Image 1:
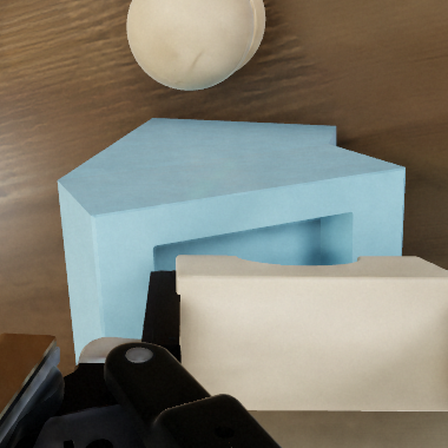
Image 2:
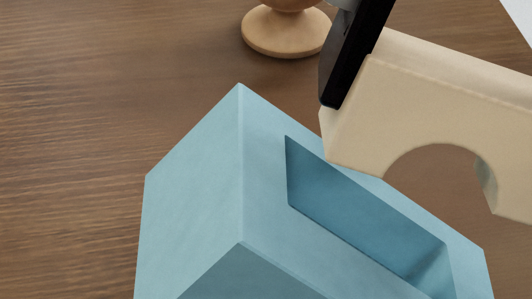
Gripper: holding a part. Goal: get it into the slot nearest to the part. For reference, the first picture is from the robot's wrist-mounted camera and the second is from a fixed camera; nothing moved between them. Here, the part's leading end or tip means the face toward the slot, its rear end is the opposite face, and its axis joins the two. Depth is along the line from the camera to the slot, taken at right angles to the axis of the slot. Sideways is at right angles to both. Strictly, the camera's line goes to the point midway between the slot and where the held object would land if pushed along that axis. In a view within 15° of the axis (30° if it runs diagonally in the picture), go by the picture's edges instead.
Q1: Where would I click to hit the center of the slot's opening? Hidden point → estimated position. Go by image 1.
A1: (259, 278)

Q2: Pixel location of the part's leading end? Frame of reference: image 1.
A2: (295, 312)

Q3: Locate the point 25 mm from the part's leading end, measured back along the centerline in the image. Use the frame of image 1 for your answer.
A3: (315, 339)

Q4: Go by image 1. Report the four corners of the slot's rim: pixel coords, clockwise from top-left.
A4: (152, 246), (353, 211), (351, 306), (159, 349)

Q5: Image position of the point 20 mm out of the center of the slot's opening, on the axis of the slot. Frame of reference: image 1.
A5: (294, 304)

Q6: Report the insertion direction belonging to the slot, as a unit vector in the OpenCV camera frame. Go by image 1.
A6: [-0.35, -0.25, 0.90]

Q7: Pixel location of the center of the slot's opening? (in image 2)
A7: (372, 225)

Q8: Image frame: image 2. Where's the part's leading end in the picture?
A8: (429, 172)

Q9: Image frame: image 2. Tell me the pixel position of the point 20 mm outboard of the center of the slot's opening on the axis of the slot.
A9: (424, 180)

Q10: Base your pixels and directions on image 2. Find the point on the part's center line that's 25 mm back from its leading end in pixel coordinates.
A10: (467, 88)

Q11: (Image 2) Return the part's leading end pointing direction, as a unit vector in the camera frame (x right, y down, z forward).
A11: [-0.34, 0.86, 0.39]

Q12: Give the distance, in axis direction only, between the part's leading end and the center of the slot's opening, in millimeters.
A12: 23.1 mm

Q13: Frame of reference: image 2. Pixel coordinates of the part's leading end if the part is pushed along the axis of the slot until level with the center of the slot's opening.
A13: (369, 224)

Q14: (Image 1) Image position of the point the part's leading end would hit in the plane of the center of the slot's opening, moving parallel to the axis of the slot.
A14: (254, 281)

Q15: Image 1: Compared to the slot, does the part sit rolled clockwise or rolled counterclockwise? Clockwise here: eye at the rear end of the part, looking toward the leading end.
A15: Clockwise

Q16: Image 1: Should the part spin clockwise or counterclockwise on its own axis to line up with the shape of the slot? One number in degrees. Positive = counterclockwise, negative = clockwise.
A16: 5

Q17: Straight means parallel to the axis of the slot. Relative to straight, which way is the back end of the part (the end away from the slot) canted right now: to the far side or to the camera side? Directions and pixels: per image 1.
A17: Camera side

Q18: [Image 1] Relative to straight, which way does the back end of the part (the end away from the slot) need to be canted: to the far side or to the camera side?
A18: Far side

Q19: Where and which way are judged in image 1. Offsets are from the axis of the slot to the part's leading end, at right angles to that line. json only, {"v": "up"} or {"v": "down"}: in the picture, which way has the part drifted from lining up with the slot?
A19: {"v": "down"}

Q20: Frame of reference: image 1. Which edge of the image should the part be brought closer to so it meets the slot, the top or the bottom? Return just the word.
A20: top

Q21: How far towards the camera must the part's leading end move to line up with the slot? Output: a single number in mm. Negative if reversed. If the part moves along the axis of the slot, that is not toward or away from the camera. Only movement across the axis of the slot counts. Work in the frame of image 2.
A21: -1.2

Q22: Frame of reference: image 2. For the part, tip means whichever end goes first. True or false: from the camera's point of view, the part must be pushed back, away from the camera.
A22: True

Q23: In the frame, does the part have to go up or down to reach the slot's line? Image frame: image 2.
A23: It has to go down in the frame.

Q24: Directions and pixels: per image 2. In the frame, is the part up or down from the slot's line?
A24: It's up from the line in the frame.
